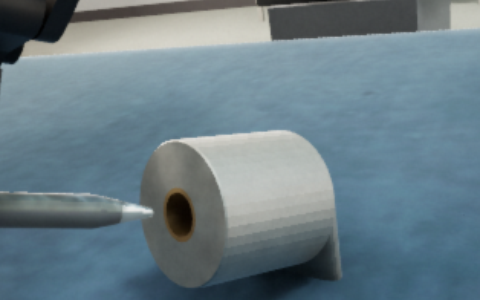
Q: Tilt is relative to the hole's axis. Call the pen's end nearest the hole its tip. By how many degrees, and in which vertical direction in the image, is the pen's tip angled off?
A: 8° down
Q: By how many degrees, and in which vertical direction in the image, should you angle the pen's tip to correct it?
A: 8° up
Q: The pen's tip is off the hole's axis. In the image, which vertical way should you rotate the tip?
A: Up
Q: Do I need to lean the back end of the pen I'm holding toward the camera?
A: No.
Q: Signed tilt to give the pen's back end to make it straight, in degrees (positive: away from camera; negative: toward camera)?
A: +5°
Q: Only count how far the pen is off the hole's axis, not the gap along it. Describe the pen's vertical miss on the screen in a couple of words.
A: Too far up
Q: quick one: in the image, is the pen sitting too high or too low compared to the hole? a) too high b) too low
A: a
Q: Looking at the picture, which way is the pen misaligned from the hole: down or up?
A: Up
